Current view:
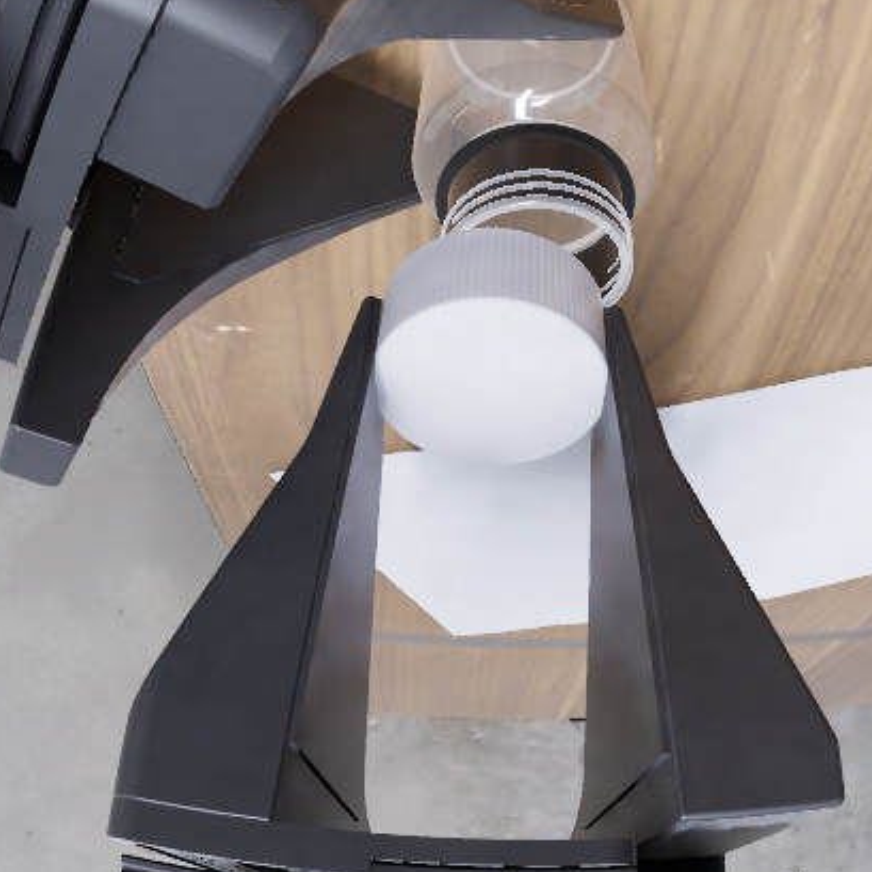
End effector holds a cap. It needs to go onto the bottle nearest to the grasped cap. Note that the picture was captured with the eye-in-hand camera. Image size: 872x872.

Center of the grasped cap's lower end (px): (488, 311)
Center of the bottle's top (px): (536, 273)
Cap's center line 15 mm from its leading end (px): (485, 375)
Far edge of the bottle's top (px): (533, 335)
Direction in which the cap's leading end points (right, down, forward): [0.04, -0.63, 0.77]
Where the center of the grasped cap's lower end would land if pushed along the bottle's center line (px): (489, 289)
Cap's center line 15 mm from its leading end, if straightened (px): (485, 384)

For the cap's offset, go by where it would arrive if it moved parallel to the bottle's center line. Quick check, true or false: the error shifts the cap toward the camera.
False

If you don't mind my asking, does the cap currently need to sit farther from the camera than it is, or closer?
closer

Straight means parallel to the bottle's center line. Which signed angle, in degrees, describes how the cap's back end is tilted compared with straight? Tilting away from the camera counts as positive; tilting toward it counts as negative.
-9°

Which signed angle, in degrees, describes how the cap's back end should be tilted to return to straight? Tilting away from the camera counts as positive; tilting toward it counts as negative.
+9°
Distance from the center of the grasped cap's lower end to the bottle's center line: 9 mm
